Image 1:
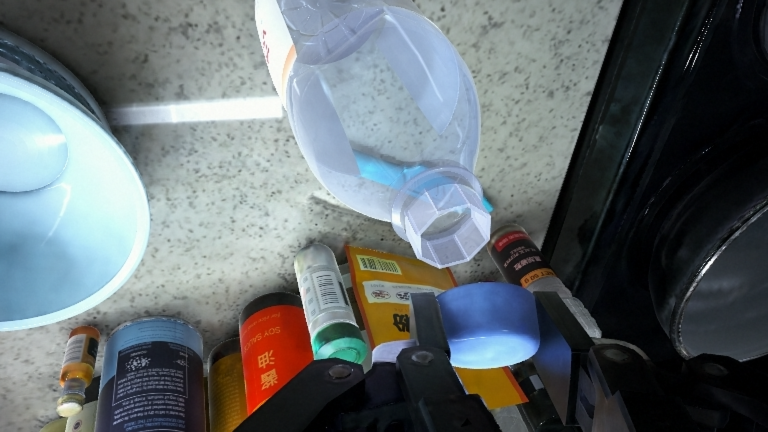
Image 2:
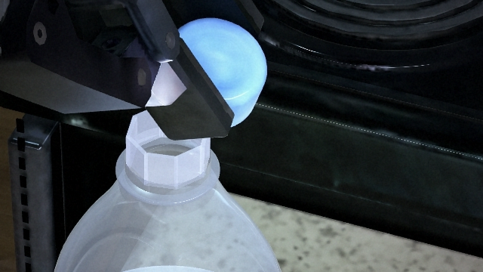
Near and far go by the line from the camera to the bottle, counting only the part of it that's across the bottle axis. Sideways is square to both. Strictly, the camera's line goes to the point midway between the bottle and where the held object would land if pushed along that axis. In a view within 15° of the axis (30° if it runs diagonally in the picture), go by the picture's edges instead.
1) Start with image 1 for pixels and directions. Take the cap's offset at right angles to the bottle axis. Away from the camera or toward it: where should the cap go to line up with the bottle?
Toward it
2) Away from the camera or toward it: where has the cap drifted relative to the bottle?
Away from it
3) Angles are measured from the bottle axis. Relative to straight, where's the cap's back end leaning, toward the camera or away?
It's leaning away from the camera.
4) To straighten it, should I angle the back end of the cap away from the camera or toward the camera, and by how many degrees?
Toward the camera, 11 degrees
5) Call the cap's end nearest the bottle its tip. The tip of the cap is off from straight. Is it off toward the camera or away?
toward
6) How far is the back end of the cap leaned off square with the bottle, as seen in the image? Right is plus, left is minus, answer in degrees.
-20°
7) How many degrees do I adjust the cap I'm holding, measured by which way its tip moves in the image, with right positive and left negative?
-20°
